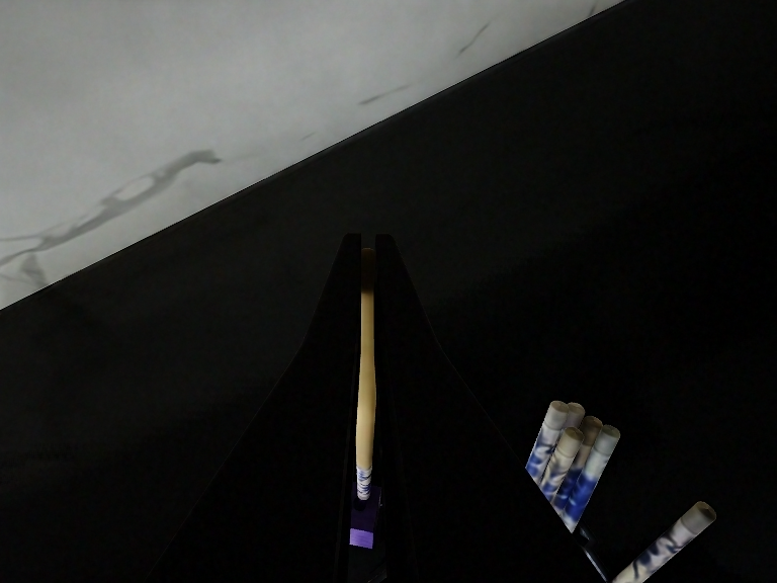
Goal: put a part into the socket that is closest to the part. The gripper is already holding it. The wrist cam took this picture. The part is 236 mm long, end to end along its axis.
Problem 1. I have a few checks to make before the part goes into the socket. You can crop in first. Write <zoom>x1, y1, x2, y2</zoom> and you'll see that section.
<zoom>310, 440, 420, 550</zoom>
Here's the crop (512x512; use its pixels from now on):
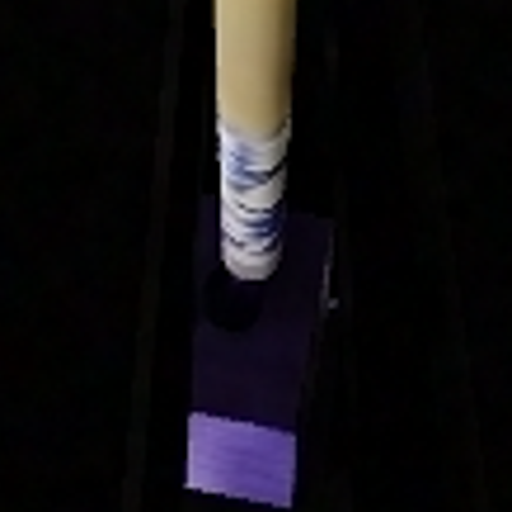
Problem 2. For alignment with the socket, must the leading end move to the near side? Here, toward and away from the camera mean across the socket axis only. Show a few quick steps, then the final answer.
Leading end at [252, 250], socket at [233, 297]
Gap along the axis ≈ 2.5 mm
Pushed straight in, it lands at [252, 256]
Its miss has a component of 40.4 px to the far side
Scale that way ≈ 8.37 px/mm
Offset = 40.4 / 8.37 = 4.8 mm
Answer: yes
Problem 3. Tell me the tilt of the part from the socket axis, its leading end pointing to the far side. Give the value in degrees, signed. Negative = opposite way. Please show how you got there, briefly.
If it were straight, the part would be seen about 16° from end-on
It's seen about 11° from end-on
Its rear end leans 16 - 11 = 5° to the near side, so its leading end points to the far side
Answer: +5
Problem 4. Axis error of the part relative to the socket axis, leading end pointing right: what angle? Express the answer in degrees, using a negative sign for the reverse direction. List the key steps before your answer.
Leading end at [252, 250]
50 mm back along its center line: [254, 156]
If it were straight, that would be at [251, 115]
The difference has a component of 2.1 px right
At about 9.28 px/mm, that's 2.1 / 9.28 = 0.2 mm
Its rear end leans asin(0.2 / 50) = 0° that way
Answer: 0
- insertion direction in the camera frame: [-0.03, 0.60, 0.80]
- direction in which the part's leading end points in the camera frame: [-0.04, 0.53, 0.85]
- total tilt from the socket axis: 5 deg
